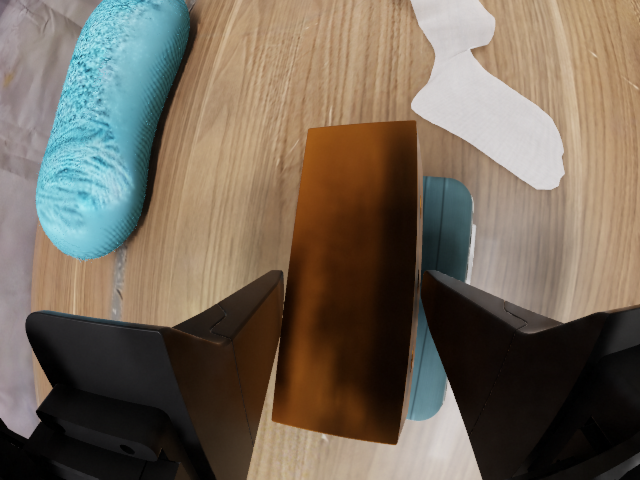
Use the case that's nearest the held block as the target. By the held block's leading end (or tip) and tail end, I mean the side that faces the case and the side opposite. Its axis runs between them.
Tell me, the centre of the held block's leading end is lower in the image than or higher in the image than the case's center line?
higher

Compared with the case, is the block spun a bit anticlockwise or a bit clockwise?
anticlockwise

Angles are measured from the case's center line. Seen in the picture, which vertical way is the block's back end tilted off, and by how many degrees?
Up, 10°

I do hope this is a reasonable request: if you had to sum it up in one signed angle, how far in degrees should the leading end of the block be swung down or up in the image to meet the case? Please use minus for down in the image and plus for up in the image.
+10°
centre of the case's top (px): [374, 295]
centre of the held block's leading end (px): [372, 284]
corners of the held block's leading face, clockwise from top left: [337, 173], [422, 170], [407, 413], [313, 400]
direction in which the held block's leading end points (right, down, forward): [0.33, 0.26, 0.91]

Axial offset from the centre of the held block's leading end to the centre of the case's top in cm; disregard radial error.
Can't tell exactly when looking along the axis: about 0.10 to 1.70 cm. A look from the side would help.
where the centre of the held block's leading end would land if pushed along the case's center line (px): [376, 284]
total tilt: 10 degrees
